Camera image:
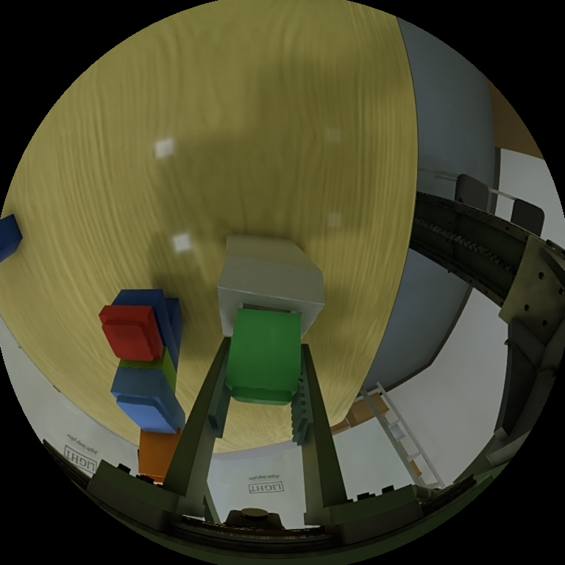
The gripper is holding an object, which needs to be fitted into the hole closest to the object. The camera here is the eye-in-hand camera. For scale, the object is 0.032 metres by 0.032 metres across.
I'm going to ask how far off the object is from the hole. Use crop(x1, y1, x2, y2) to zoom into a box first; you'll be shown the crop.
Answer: crop(190, 240, 390, 440)
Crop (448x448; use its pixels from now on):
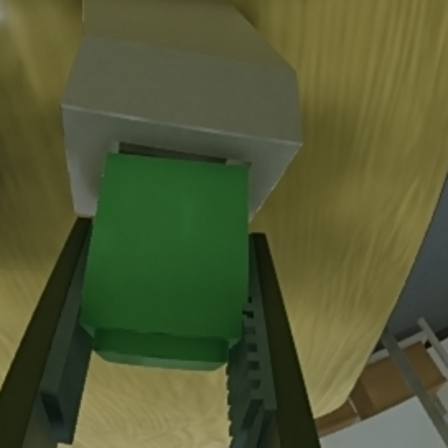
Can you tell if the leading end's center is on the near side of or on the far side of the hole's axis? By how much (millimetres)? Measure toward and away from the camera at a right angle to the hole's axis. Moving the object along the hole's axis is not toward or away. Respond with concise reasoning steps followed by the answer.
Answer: Leading end at (174, 191), hole at (172, 185)
Gap along the axis ≈ 3.3 mm
Pushed straight in, it lands at (176, 180)
Its miss has a component of 5.7 px to the near side
Scale that way ≈ 1.82 px/mm
Offset = 5.7 / 1.82 = 3.1 mm
Answer: near side, 3.1 mm
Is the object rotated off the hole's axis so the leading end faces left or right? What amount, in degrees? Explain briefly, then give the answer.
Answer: Leading end at (174, 191)
30 mm back along its center line: (164, 306)
If it were straight, that would be at (162, 306)
The difference has a component of 1.7 px right
At about 4.47 px/mm, that's 1.7 / 4.47 = 0.4 mm
Its back end leans asin(0.4 / 30) = 1° that way, so its leading end points left
Answer: left, 1 deg
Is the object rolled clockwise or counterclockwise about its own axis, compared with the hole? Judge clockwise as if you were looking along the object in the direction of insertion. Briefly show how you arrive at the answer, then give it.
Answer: Across its leading end, its midline runs from (112, 184) to (237, 196)
Matched to the hole, that would run from (112, 182) to (236, 199)
So it's rolled about 5° counterclockwise
Answer: counterclockwise
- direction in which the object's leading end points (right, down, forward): [0.05, -0.77, 0.64]
